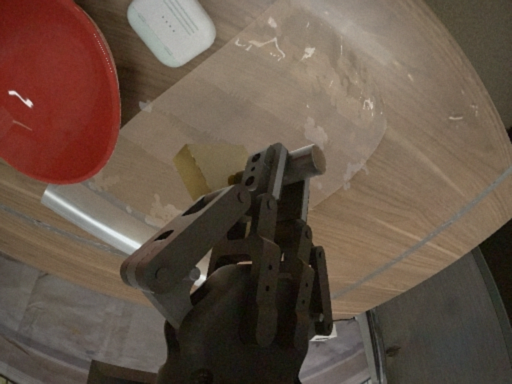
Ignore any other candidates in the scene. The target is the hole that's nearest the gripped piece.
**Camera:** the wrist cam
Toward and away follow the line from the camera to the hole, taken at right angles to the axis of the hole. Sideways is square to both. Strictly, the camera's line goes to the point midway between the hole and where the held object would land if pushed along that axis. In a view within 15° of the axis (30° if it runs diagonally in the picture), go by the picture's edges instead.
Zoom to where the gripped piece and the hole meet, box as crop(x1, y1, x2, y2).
crop(190, 80, 330, 220)
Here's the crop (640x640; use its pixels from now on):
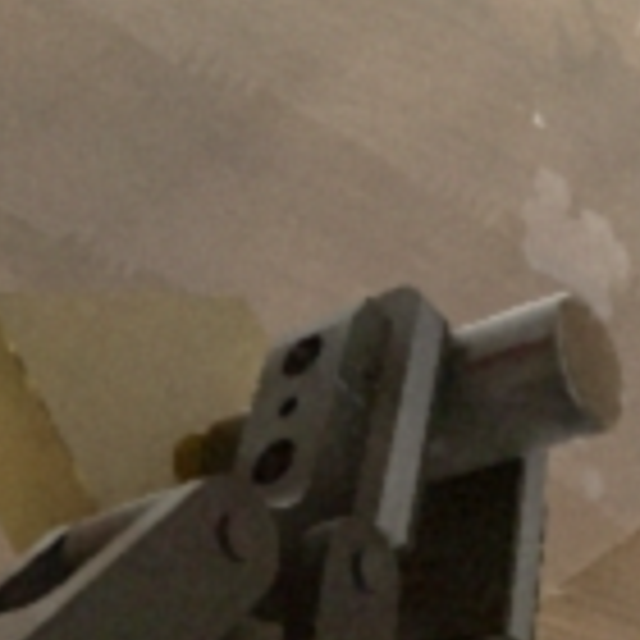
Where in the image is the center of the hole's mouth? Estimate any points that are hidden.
(221, 487)
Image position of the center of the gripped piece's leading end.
(237, 474)
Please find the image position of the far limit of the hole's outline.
(247, 466)
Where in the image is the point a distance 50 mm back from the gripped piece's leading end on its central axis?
(514, 385)
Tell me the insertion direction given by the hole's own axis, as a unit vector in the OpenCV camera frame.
[-0.69, 0.51, 0.50]
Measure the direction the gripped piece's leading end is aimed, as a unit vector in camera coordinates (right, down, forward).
[-0.74, 0.21, 0.63]
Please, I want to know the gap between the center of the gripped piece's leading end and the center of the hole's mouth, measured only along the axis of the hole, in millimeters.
4.0 mm
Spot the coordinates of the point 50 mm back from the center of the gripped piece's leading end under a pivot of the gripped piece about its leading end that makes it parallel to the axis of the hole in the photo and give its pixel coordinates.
(486, 279)
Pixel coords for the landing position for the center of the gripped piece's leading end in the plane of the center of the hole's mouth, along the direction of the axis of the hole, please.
(220, 488)
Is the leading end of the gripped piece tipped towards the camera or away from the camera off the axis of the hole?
away
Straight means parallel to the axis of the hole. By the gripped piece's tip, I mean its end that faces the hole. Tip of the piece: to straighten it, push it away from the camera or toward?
Toward
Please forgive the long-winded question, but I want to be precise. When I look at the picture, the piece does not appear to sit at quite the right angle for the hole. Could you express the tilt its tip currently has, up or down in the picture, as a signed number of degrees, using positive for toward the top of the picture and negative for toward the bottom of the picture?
+15.0°
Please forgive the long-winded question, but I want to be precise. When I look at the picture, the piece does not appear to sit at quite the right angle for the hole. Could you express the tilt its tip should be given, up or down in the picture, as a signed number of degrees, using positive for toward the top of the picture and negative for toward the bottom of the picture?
-15.0°
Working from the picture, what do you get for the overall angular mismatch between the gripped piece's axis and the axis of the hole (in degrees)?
19.2 degrees
